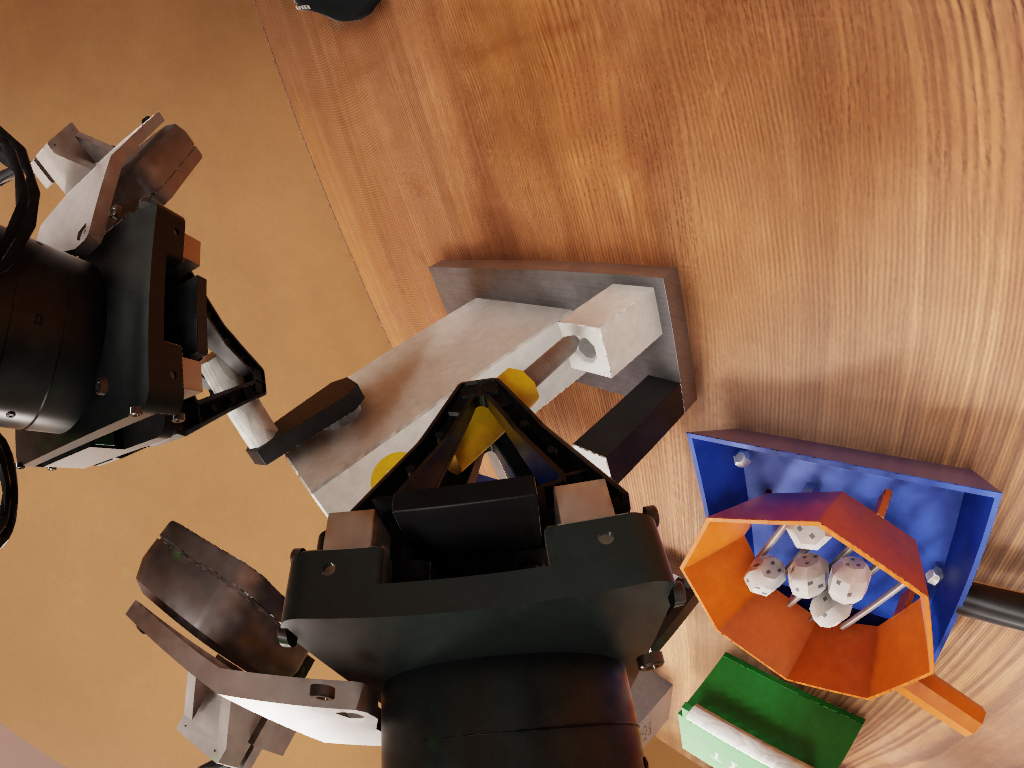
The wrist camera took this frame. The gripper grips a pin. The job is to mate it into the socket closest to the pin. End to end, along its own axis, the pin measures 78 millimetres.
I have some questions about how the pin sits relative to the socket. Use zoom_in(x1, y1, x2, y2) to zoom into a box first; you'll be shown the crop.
zoom_in(500, 270, 600, 370)
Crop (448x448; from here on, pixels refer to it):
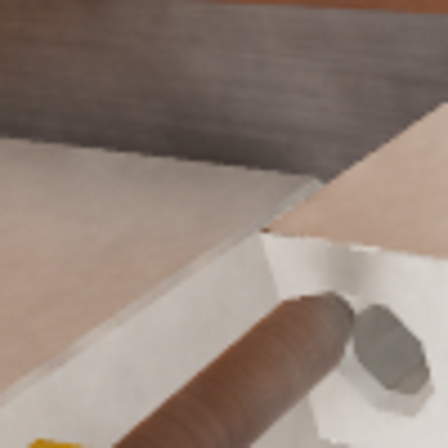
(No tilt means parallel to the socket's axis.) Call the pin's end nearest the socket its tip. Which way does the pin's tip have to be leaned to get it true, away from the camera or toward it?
Toward
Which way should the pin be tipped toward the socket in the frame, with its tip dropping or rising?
dropping
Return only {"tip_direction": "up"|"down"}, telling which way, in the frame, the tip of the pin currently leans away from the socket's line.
{"tip_direction": "up"}
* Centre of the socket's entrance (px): (378, 356)
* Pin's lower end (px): (337, 309)
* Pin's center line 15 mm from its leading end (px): (244, 391)
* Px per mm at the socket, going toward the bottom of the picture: 10.6
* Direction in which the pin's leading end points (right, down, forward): [0.63, -0.55, 0.55]
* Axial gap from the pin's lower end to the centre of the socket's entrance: 1.7 mm
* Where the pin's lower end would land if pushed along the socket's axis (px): (349, 301)
